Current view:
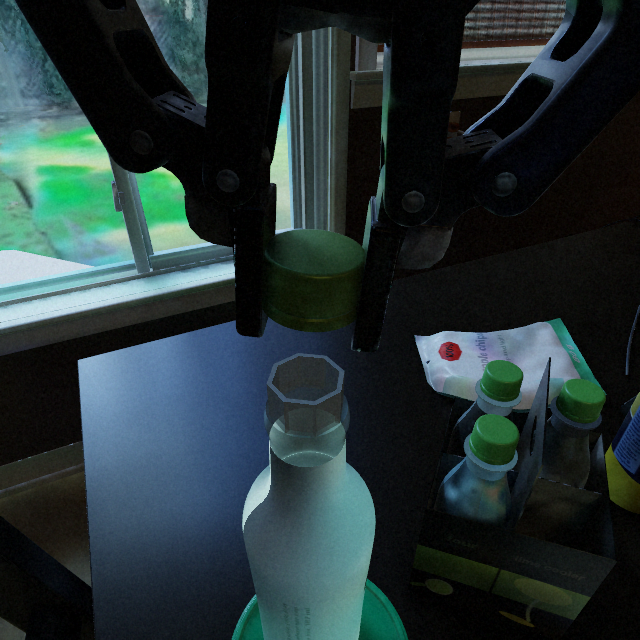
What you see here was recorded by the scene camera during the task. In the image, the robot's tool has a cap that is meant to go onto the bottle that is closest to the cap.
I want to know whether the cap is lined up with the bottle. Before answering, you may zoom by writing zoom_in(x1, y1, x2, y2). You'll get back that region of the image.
zoom_in(210, 230, 430, 450)
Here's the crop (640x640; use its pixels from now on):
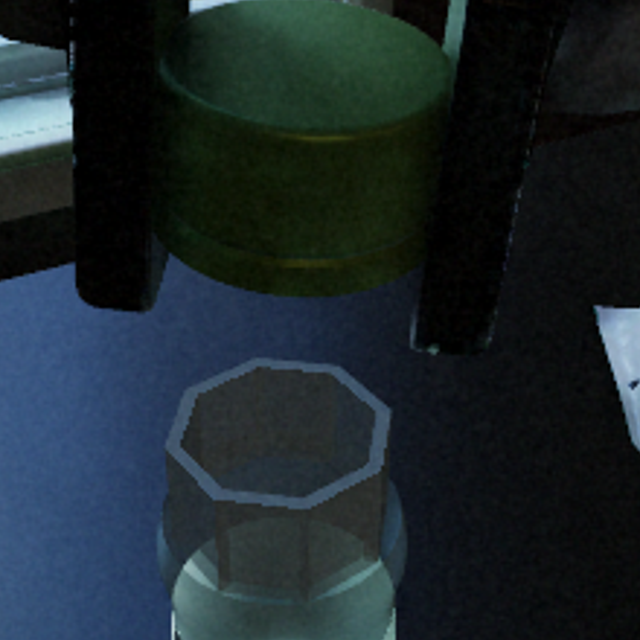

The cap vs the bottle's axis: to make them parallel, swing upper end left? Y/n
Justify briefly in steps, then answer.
Leading end at [293, 211]
10 mm back along its center line: [301, 118]
If it were straight, that would be at [292, 117]
The difference has a component of 8.9 px right
At about 11.14 px/mm, that's 8.9 / 11.14 = 0.8 mm
Its upper end leans asin(0.8 / 10) = 5° that way, so its leading end points left
Final answer: yes

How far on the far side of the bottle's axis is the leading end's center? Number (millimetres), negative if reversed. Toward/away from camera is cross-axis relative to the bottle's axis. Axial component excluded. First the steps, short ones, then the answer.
Leading end at [293, 211], bottle at [280, 428]
Gap along the axis ≈ 19.3 mm
Pushed straight on, it lands at [295, 370]
Its miss has a component of 57.2 px away from the camera
Scale that way ≈ 6.54 px/mm
Offset = 57.2 / 6.54 = 8.7 mm
Final answer: 8.7
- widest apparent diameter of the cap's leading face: 292 px
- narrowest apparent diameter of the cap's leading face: 159 px
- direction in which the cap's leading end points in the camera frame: [-0.08, 0.81, 0.57]
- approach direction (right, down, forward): [0.00, 0.82, 0.57]
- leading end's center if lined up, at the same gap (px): [276, 264]
